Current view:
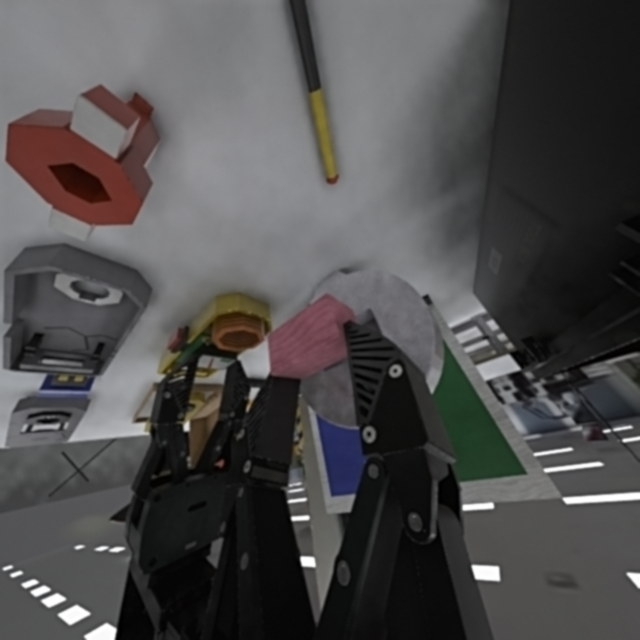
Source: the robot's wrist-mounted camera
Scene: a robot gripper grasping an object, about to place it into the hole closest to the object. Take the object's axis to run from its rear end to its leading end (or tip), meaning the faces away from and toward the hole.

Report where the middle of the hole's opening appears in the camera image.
[346, 340]

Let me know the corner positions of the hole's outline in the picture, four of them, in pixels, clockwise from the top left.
[316, 339], [370, 307], [386, 342], [323, 372]

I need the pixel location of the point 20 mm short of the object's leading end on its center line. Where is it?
[310, 339]

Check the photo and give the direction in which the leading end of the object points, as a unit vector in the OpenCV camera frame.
[0.63, 0.29, 0.72]

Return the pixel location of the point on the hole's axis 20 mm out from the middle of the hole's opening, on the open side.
[334, 335]

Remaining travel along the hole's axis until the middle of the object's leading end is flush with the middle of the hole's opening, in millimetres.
27.2 mm

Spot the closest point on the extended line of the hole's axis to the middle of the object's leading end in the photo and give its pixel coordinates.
[329, 333]

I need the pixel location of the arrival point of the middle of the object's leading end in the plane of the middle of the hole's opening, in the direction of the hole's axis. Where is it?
[344, 351]
